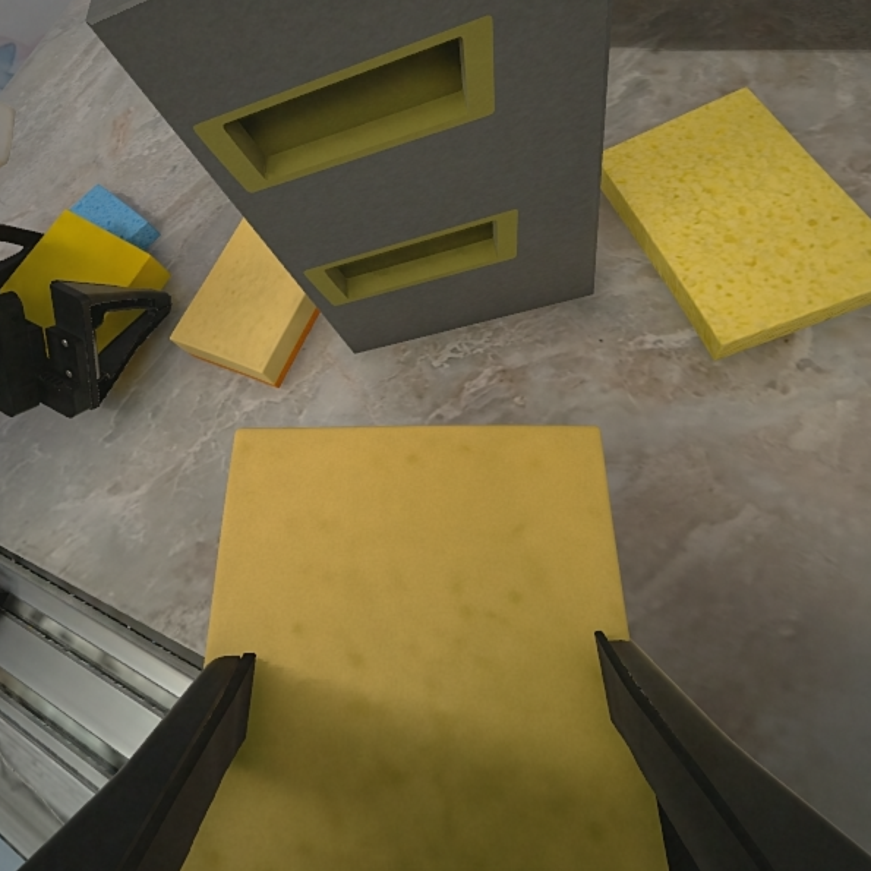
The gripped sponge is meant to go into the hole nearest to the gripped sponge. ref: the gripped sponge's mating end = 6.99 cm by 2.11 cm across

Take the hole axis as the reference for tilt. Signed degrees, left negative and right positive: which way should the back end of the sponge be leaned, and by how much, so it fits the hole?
+6°

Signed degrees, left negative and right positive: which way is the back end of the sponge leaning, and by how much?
-6°

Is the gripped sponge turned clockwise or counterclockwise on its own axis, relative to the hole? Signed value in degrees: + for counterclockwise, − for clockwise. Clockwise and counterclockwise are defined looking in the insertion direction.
-16

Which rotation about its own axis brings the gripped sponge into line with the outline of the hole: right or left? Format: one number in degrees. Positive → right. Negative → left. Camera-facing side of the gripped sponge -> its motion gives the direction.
-16

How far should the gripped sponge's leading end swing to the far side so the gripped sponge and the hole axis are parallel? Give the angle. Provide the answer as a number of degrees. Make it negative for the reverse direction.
-1

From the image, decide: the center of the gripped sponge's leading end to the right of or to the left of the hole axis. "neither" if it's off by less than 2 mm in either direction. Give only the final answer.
right

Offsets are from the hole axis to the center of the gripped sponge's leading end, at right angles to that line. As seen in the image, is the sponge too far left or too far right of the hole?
Too far right
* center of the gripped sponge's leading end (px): (417, 443)
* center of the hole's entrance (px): (350, 118)
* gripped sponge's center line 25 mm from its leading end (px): (419, 567)
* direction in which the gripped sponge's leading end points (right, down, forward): [-0.01, -0.90, 0.43]
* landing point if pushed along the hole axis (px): (377, 116)
